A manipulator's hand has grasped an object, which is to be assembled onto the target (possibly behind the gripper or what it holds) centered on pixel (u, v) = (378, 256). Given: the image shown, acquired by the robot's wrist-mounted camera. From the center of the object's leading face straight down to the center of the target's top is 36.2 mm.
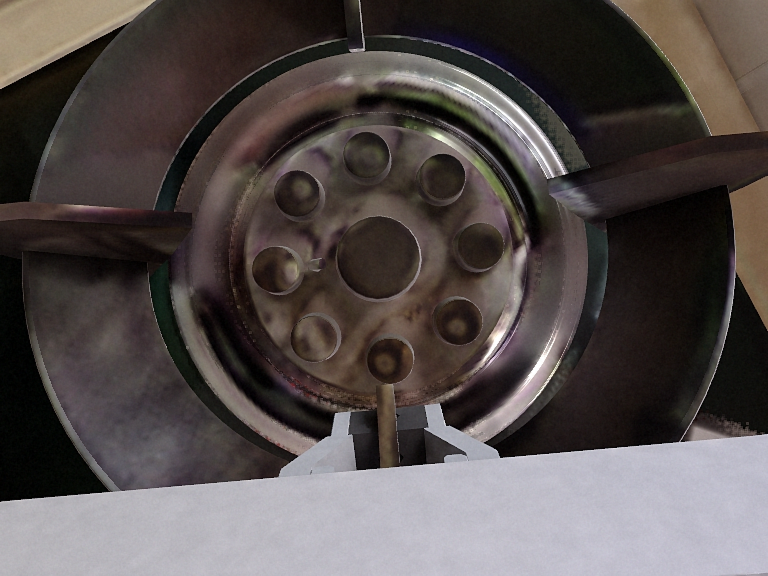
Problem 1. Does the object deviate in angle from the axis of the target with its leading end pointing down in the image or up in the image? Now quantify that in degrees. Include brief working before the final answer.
Leading end at (377, 251)
50 mm back along its center line: (369, 208)
If it were straight, that would be at (376, 239)
The difference has a component of 31.3 px up in the image
At about 3.01 px/mm, that's 31.3 / 3.01 = 10.4 mm
Its back end leans asin(10.4 / 50) = 12° that way, so its leading end points down in the image
Final answer: 12 deg down
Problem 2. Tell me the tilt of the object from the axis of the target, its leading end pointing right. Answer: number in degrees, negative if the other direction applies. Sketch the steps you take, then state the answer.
Leading end at (377, 251)
50 mm back along its center line: (369, 208)
If it were straight, that would be at (376, 239)
The difference has a component of 6.4 px left
At about 3.02 px/mm, that's 6.4 / 3.02 = 2.1 mm
Its back end leans asin(2.1 / 50) = 2° that way, so its leading end points right
Final answer: 2
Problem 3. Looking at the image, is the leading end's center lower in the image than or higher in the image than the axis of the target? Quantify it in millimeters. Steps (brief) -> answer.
Leading end at (377, 251), target at (378, 256)
Gap along the axis ≈ 36.2 mm
Pushed straight on, it lands at (377, 257)
Its miss has a component of 0.6 px down in the image
Scale that way ≈ 2.0 px/mm
Offset = 0.6 / 2.0 = 0.3 mm
Final answer: 0.3 mm lower
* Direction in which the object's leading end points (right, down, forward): [0.04, 0.22, 0.98]
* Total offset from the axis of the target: 0.4 mm
